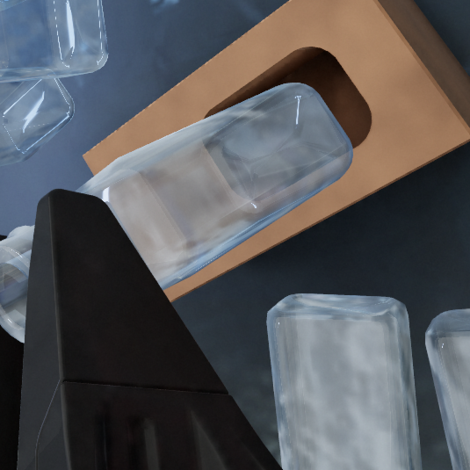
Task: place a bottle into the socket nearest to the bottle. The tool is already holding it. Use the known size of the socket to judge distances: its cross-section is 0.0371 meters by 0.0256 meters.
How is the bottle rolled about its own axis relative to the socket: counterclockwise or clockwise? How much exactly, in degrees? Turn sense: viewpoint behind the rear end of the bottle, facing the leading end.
Clockwise, 1°
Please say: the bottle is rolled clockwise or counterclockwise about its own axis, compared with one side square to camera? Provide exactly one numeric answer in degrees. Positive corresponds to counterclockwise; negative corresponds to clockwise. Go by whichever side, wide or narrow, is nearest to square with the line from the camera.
2
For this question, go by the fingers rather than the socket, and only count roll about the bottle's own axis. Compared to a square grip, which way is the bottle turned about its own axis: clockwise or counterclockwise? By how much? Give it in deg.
Counterclockwise, 1°
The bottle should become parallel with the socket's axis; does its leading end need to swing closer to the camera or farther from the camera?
Farther
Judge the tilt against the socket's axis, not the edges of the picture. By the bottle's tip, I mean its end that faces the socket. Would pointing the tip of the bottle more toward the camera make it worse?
Yes
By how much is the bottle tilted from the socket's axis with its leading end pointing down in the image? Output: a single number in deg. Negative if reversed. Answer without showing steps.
-5
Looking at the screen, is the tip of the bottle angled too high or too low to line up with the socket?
Too high
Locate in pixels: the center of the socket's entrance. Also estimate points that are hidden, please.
(280, 126)
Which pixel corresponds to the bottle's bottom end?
(278, 150)
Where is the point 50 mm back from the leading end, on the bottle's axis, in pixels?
(137, 228)
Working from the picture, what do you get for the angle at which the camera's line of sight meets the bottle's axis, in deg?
35°
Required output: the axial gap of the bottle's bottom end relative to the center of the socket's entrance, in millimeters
7 mm
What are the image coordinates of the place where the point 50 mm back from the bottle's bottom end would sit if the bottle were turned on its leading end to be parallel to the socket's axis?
(185, 186)
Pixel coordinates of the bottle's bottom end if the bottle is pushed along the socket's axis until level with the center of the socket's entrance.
(288, 147)
